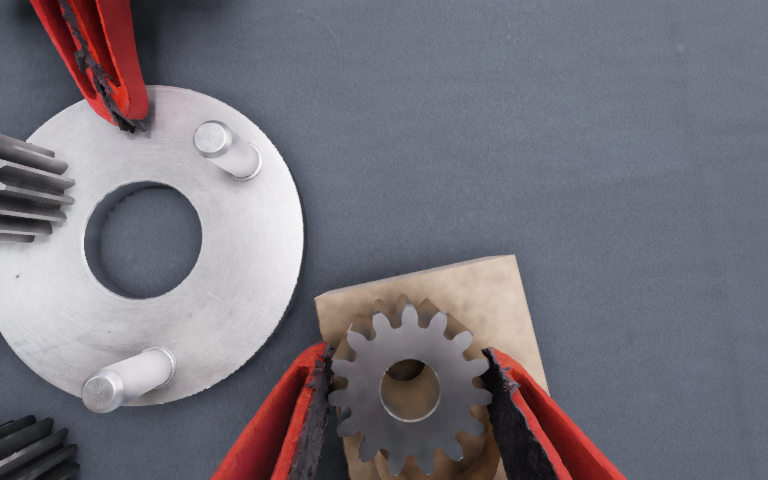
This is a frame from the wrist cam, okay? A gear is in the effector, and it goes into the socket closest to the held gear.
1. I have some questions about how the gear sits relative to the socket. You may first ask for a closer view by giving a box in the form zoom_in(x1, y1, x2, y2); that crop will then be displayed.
zoom_in(220, 70, 620, 470)
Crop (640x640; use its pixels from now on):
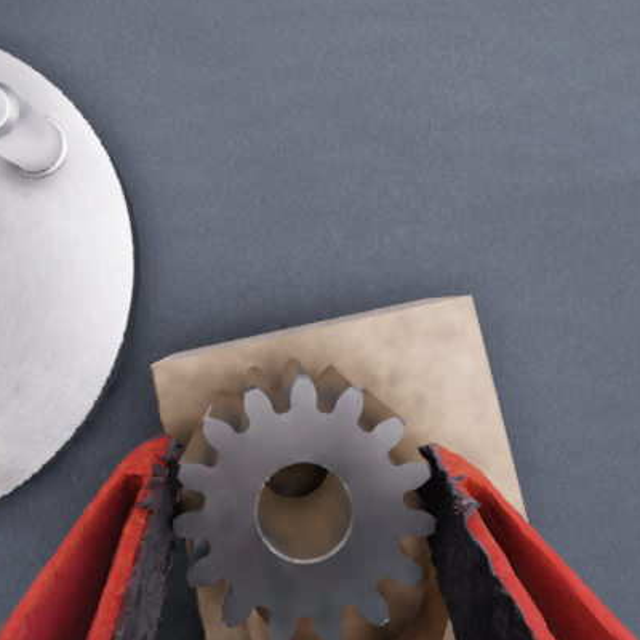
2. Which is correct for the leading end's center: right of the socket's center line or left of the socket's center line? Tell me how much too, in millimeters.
left, 3 mm
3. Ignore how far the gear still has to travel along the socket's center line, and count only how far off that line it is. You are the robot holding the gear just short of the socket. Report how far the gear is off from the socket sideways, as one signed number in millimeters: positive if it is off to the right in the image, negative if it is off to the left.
-3 mm
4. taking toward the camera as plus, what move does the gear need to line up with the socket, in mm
-31 mm
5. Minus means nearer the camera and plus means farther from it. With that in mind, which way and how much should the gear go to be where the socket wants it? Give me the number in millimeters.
+31 mm
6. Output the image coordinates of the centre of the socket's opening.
(347, 596)
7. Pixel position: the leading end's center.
(293, 460)
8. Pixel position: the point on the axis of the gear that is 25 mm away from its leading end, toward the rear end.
(304, 511)
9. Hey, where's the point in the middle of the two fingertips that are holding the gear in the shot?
(296, 471)
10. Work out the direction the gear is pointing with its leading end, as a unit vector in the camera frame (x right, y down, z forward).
[-0.01, 0.06, 1.00]
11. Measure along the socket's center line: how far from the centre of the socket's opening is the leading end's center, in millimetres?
3 mm
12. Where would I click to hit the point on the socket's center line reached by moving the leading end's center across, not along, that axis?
(349, 604)
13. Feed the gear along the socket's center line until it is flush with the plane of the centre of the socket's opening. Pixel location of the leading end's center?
(292, 456)
